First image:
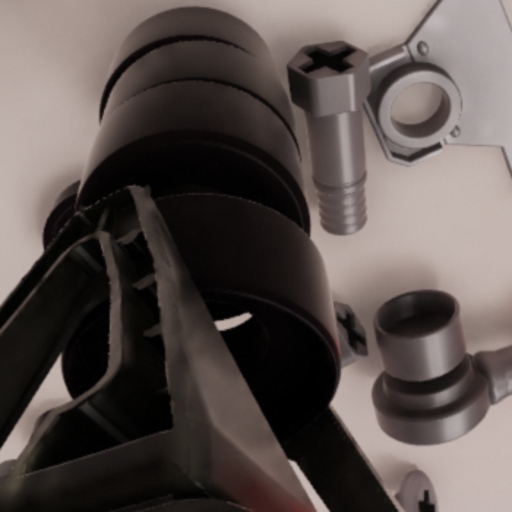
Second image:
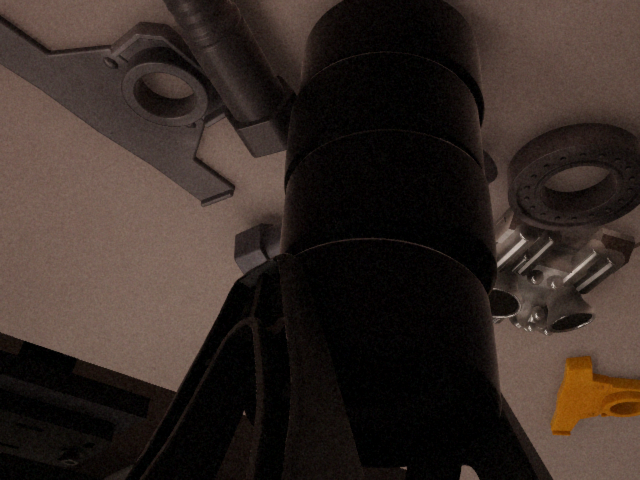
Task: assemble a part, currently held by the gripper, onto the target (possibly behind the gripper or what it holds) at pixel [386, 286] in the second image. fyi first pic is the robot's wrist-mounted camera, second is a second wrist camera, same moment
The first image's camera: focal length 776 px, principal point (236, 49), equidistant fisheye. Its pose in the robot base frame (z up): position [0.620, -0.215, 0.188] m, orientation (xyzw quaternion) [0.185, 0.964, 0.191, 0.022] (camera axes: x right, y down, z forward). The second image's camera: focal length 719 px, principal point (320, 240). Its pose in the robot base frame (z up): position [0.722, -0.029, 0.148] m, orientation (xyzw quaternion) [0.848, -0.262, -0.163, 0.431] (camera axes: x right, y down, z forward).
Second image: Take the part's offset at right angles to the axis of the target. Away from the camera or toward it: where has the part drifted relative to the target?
Toward it

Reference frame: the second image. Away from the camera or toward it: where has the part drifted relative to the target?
Toward it

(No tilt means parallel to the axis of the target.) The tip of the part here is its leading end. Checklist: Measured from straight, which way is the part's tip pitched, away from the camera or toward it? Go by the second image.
The tip is pitched 5° away from the camera.

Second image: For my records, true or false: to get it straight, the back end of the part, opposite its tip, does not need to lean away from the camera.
False

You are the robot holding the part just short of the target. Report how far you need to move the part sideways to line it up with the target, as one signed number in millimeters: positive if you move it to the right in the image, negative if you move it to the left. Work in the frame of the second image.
+3 mm

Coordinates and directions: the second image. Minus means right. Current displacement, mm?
3 mm

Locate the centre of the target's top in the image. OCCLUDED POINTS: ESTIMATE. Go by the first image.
(191, 240)

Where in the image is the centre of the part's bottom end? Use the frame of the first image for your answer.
(203, 285)

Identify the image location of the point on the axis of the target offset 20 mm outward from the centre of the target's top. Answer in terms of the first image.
(189, 310)

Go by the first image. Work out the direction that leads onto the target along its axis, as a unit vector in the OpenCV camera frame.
[-0.03, -0.38, 0.93]

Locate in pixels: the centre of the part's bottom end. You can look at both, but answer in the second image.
(371, 307)

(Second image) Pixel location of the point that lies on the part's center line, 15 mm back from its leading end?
(370, 375)

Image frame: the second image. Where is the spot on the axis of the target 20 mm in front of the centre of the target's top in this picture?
(386, 376)

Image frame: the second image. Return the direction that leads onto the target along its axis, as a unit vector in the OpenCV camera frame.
[0.05, -0.82, 0.58]

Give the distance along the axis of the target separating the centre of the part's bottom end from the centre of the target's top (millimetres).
7

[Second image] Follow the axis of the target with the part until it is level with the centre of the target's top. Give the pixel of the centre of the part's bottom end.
(372, 275)

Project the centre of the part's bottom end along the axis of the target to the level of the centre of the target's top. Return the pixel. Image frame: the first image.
(203, 260)

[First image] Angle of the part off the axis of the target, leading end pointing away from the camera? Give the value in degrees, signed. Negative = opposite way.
-5
